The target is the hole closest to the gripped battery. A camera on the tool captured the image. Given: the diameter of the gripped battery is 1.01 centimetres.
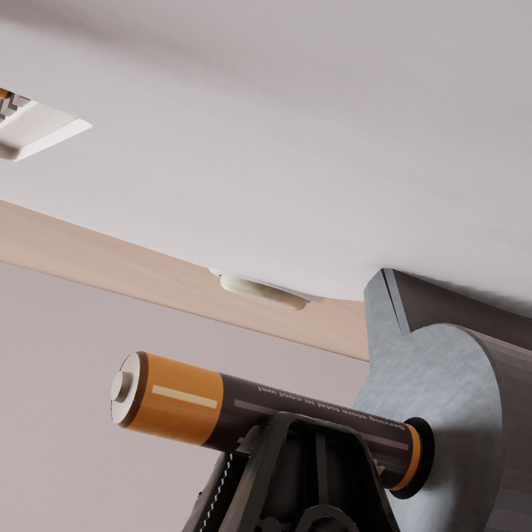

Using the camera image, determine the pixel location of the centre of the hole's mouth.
[408, 457]
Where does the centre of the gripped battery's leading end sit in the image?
[404, 458]
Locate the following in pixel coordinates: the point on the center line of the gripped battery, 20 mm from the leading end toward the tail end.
[289, 429]
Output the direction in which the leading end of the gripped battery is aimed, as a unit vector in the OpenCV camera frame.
[0.81, 0.24, 0.54]
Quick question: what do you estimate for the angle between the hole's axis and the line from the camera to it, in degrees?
55°
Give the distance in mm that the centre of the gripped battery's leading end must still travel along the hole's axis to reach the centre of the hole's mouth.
2.9 mm
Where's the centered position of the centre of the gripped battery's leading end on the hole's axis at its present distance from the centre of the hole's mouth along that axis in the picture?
[393, 454]
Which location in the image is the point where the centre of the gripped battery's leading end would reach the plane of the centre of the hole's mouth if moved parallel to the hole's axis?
[420, 462]
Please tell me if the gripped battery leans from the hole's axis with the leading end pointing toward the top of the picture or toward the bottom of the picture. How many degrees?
0°
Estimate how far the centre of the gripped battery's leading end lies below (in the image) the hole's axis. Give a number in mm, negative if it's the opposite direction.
+0.2
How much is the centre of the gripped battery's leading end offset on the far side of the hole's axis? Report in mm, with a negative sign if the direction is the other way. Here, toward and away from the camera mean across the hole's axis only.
-3.2
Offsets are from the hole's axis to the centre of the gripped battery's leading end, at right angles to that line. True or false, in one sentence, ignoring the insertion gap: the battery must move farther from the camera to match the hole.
True, it must move farther from the camera.
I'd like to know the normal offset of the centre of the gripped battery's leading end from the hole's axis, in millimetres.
3.2 mm
